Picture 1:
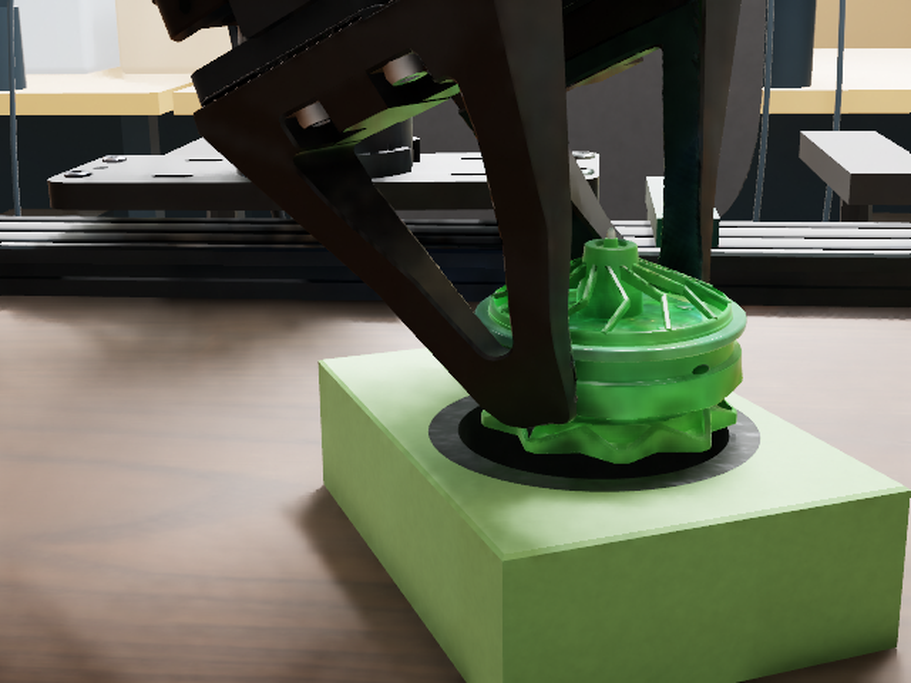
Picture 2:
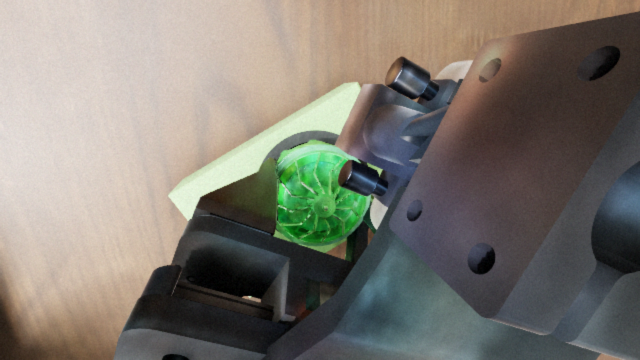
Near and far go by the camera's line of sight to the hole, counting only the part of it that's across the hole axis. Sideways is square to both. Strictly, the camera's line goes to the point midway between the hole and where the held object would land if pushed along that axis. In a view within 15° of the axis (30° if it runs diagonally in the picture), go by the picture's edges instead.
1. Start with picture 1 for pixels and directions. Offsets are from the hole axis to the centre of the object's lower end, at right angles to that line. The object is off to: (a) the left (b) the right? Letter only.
b

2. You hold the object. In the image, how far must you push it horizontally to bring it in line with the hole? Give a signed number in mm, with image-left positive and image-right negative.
+2.7 mm

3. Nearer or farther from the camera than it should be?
farther
